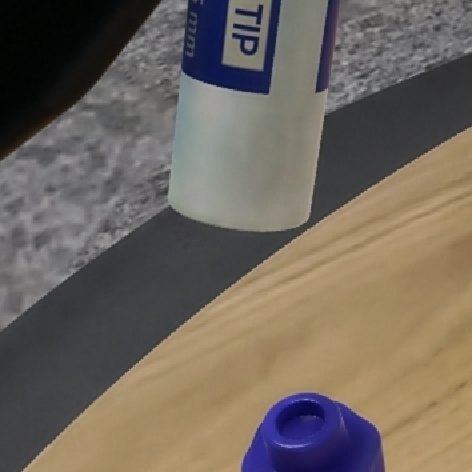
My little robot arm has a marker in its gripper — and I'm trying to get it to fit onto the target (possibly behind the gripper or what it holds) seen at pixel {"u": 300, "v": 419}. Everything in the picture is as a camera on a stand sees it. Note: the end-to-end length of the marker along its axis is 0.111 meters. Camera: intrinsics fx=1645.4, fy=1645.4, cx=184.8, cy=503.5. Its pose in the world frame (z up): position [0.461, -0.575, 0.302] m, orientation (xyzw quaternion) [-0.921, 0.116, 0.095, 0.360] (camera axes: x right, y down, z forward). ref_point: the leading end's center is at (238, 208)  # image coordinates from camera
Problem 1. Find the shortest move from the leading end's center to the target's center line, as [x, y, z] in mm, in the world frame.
[-0.2, -7.7, 0.0]
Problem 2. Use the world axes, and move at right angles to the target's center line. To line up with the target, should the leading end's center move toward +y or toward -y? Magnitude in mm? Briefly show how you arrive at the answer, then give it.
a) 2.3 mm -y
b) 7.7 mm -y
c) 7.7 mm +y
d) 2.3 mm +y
Move to the right ≈ -0.3 mm, along [1.00, 0.01, 0.00]
Move away from the viewer ≈ -7.7 mm, along [-0.01, 1.00, 0.00]
y: -0.3 × 0.01 + -7.7 × 1.0 = -7.7 mm
Answer: b
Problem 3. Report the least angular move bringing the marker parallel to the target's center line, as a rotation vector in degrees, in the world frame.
[18, -24, 0]
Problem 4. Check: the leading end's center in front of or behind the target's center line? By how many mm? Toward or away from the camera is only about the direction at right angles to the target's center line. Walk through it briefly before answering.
Leading end at (238, 208), target at (300, 419)
Gap along the axis ≈ 30.5 mm
Pushed straight on, it lands at (290, 380)
Its miss has a component of 39.9 px away from the viewer
Scale that way ≈ 5.16 px/mm
Offset = 39.9 / 5.16 = 7.7 mm
Answer: 7.7 mm behind
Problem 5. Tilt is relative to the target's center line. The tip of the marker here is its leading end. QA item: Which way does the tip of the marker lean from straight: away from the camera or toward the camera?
The tip leans 19° toward the camera.
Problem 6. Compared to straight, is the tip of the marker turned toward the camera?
Yes
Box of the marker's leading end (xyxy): [167, 187, 308, 232]
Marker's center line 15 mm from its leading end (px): (253, 87)
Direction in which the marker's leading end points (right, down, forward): [-0.11, 0.88, 0.46]
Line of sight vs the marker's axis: 73°
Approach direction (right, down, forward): [0.26, 0.64, 0.72]
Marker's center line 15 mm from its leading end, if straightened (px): (208, 109)
